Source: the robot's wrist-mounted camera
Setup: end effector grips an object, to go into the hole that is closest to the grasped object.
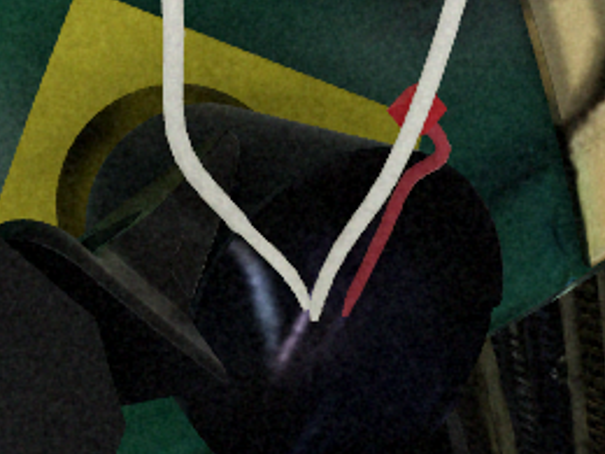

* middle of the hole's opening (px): x=179, y=205
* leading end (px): x=199, y=218
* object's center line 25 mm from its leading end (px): x=227, y=239
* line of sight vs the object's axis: 24.2°

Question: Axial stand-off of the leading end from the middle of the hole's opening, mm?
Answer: Can't tell exactly when looking along the axis: about 0 to 21 mm. A look from the side would help.
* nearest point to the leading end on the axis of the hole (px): x=184, y=209
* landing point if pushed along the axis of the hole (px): x=194, y=214

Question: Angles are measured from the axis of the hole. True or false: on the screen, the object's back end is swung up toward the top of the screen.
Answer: False

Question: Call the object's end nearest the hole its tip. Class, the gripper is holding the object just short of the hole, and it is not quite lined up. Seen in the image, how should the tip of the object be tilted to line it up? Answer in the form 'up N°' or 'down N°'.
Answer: down 5.3°

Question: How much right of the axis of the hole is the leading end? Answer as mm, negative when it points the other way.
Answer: 5.1

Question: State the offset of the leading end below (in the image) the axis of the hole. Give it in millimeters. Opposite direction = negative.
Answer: 3.4

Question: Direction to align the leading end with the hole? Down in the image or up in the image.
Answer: up

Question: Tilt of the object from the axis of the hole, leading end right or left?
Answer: left

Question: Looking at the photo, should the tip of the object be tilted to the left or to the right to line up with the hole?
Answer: To the right.
